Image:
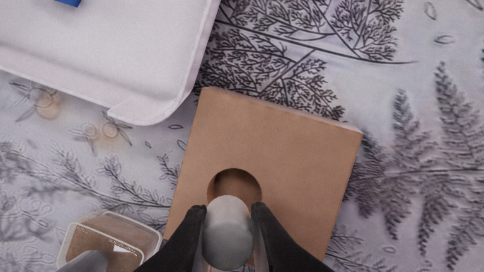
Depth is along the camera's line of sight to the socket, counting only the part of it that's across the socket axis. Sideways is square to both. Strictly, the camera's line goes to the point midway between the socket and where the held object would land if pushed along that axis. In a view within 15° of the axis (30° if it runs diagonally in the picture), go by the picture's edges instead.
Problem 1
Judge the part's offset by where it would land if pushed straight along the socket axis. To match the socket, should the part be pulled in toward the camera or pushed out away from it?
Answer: Pulled in
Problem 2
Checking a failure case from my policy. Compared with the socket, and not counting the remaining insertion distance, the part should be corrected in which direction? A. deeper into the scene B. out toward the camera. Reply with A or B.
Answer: B
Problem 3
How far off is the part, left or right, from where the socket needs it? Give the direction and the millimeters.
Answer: 1.5 mm right
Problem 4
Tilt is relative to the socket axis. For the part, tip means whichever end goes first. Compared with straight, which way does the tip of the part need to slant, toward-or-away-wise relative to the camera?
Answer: Toward the camera
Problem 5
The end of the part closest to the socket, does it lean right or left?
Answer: It leans left.
